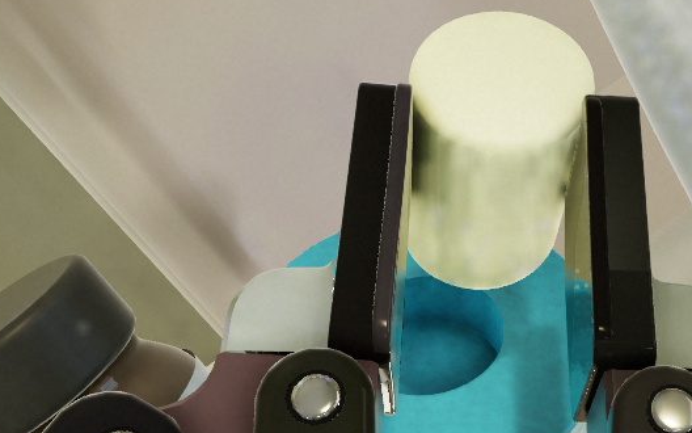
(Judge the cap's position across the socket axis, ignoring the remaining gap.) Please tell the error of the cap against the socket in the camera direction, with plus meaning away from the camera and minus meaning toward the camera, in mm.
-1.3 mm

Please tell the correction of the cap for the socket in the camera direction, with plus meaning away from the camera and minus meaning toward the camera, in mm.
+1.3 mm

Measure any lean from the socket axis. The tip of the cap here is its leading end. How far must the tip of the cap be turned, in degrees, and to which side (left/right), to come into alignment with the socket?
3 degrees, right

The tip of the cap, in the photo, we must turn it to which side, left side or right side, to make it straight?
right

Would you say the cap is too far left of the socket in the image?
No

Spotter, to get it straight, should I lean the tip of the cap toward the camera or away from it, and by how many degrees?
Toward the camera, 12°

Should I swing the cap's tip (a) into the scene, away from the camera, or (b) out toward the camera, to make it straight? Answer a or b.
b
